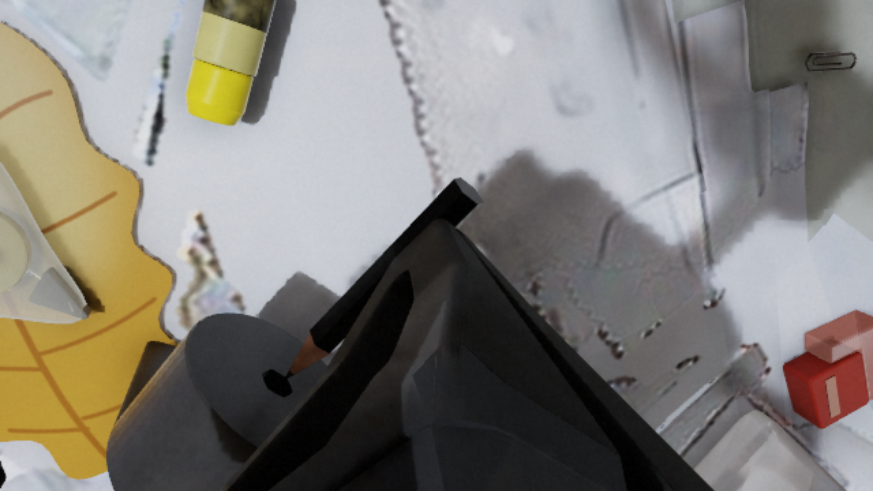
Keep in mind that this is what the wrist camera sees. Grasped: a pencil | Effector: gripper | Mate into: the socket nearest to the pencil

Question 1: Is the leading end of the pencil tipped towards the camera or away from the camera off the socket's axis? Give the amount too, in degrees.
8.2° away
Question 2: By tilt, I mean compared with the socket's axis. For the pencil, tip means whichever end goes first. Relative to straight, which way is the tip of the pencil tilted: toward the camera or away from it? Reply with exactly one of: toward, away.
away
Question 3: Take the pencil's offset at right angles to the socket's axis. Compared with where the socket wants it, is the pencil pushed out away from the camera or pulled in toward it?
Pulled in
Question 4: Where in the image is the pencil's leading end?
(283, 380)
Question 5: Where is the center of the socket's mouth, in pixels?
(277, 383)
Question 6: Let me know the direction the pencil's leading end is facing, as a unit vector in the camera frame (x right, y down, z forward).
[-0.65, 0.66, 0.38]
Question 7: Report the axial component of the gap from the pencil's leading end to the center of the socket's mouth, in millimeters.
2.7
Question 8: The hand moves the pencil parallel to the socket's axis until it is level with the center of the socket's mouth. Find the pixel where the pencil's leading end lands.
(277, 388)
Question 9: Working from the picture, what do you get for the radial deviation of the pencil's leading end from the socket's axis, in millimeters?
1.9
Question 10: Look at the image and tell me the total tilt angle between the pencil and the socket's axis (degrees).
8.5
